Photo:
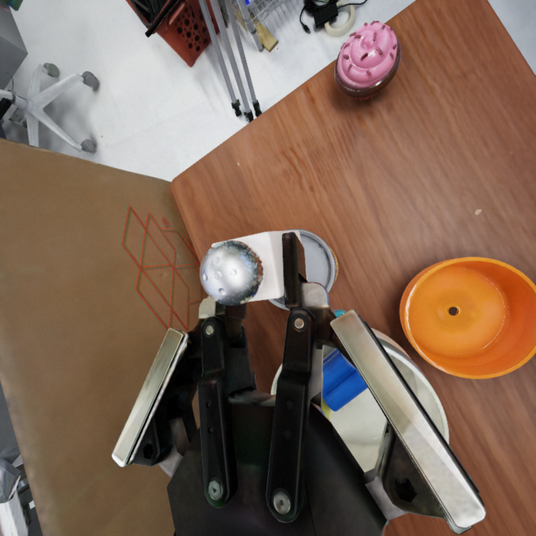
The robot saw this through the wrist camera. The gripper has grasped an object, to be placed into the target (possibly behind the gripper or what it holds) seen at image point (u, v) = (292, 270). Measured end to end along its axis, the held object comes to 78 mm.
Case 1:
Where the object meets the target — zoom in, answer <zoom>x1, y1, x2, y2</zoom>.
<zoom>190, 100, 390, 300</zoom>
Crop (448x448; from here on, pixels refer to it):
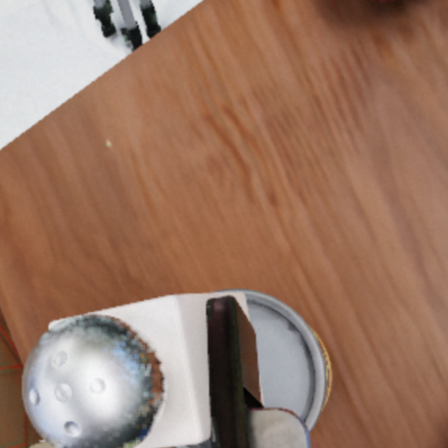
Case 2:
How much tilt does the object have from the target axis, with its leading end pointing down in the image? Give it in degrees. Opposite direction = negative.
-3
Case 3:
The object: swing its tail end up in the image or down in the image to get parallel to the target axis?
up
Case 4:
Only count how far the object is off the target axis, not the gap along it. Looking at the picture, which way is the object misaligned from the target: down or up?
Up
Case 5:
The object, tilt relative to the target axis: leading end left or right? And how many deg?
1 degree left
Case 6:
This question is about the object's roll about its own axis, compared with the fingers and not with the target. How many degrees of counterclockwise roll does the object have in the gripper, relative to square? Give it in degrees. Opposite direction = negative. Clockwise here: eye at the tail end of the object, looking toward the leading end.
0
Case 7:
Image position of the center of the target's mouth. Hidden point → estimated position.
[229, 381]
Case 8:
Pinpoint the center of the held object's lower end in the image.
[198, 361]
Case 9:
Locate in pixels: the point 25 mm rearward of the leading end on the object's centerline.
[171, 368]
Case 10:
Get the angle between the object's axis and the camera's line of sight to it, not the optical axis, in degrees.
16
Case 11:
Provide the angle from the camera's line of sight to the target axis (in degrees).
14
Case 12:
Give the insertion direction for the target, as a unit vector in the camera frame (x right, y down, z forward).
[0.34, -0.03, 0.94]
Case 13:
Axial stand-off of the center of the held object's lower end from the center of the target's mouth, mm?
Can't tell exactly when looking along the axis: probably 25 to 45 mm. A look from the side would settle it.
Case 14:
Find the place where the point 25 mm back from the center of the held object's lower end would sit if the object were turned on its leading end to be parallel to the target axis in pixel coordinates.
[169, 362]
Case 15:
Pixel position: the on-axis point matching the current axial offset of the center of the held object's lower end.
[202, 385]
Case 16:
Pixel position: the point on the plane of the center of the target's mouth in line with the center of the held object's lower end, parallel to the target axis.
[226, 361]
